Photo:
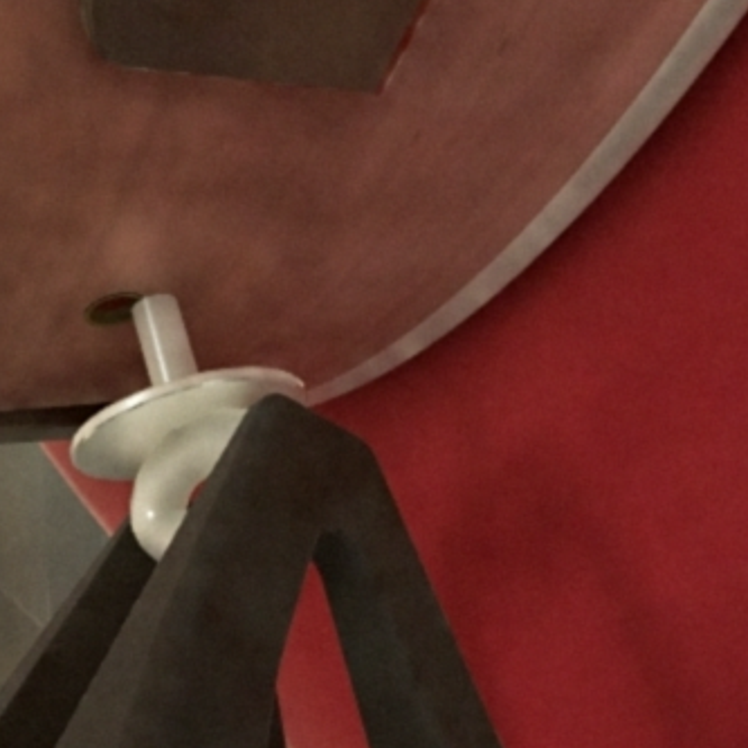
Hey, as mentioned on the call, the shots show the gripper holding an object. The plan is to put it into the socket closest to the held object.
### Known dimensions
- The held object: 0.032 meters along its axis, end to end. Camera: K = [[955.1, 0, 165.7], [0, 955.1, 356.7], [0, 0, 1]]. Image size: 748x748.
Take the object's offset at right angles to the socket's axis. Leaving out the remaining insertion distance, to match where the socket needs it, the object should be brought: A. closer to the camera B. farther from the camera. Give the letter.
B
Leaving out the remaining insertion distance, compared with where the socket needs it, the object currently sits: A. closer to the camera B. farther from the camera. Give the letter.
A
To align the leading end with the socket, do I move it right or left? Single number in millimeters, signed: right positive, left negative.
-4.6
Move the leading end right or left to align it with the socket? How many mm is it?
left, 4.6 mm
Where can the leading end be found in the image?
(154, 306)
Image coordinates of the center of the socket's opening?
(115, 311)
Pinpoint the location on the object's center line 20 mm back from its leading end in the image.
(199, 461)
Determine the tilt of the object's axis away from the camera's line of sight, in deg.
63.2°
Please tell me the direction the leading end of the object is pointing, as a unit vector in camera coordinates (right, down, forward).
[-0.25, -0.88, 0.40]
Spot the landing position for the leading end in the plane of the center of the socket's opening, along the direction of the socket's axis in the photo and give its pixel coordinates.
(151, 295)
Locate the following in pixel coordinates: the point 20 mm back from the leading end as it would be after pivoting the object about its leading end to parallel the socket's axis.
(197, 462)
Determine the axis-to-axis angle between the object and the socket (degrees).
0.8°
